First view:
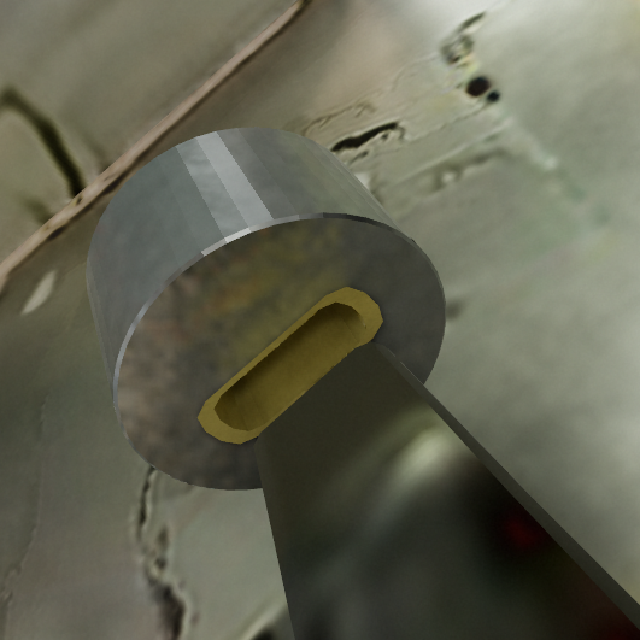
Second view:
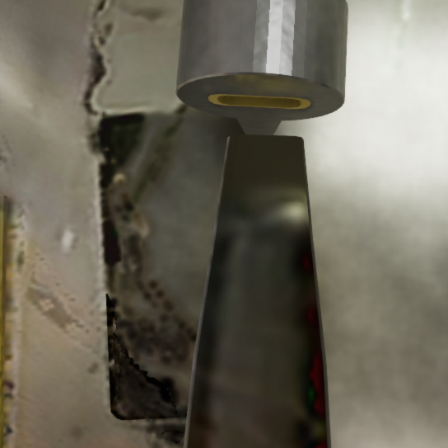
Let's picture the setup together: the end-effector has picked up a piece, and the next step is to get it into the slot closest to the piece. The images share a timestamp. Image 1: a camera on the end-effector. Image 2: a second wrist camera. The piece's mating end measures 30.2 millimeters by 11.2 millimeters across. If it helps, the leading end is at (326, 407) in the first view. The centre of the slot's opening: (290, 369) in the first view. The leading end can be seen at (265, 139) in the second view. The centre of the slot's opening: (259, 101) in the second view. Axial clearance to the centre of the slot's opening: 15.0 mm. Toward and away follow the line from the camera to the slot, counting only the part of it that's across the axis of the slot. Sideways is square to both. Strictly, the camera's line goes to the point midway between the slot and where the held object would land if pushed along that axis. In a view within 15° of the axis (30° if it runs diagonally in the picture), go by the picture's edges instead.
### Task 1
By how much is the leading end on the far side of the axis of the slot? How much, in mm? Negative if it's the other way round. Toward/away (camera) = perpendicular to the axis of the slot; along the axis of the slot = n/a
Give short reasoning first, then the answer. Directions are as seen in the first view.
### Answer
The first view: leading end at (326, 407), slot at (290, 369)
The second view: leading end at (265, 139), slot at (259, 101)
Let g be the gap along the axis, d the offset away from the first view's camera, and s the offset to the right in the first view
s ≈ 2.3 mm
In the first view it looks 8.1 mm out along the axis: 0.71 g + 0.7 d - 0.01 s = 8.1
In the second view it looks 13.7 mm out along the axis: 0.96 g + 0.26 d + 0.08 s = 13.7
Solving: g = 15.1 mm, d = -3.7 mm
Final answer: -3.7

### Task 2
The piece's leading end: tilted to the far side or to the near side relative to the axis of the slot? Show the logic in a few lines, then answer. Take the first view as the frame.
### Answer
Leading end at (326, 407)
30 mm back along its center line: (397, 543)
If it were straight, that would be at (410, 560)
The difference has a component of 18.5 px to the near side
At about 4.0 px/mm, that's 18.5 / 4.0 = 4.6 mm
Its tail end leans asin(4.6 / 30) = 9° that way, so its leading end points to the far side
Final answer: far side

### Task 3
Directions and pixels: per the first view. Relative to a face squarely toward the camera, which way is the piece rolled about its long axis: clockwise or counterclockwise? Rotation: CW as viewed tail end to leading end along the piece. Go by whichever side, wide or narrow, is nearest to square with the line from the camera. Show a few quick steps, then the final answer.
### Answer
Across its leading end, its midline runs from (264, 462) to (390, 350)
Square to the camera, that would run from (250, 447) to (402, 367)
So it's rolled about 18° counterclockwise
Final answer: counterclockwise

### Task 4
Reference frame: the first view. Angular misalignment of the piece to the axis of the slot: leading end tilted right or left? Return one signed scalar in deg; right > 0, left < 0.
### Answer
1
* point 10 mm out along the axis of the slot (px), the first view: (310, 406)
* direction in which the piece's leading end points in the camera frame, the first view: [-0.26, -0.45, 0.85]
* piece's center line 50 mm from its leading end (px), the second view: (261, 279)
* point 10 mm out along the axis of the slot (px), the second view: (257, 127)
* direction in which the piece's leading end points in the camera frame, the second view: [0.05, -0.96, 0.27]
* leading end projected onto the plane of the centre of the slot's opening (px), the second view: (267, 100)
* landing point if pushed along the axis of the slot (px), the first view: (295, 350)
